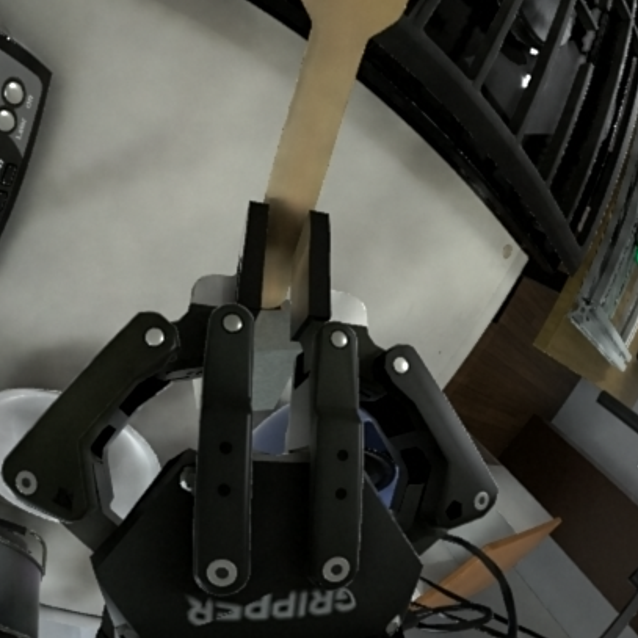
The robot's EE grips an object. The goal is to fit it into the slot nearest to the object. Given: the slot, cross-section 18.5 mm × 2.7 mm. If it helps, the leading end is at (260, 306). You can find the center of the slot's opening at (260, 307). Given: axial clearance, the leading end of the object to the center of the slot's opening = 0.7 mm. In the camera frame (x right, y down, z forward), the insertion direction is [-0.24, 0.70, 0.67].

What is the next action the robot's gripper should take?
Roll the object 20° anticlockwise, as seen from its rear end. Then slide it straight in.
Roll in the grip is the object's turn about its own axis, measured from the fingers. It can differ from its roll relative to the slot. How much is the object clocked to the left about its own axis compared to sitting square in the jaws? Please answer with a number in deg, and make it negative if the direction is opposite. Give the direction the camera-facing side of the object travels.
9
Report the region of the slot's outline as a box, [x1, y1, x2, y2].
[238, 305, 281, 309]
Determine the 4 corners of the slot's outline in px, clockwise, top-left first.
(238, 305), (280, 305), (281, 309), (239, 309)
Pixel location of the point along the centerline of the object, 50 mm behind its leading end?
(288, 209)
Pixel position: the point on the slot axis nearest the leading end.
(260, 306)
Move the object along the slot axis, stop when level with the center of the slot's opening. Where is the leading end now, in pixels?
(260, 307)
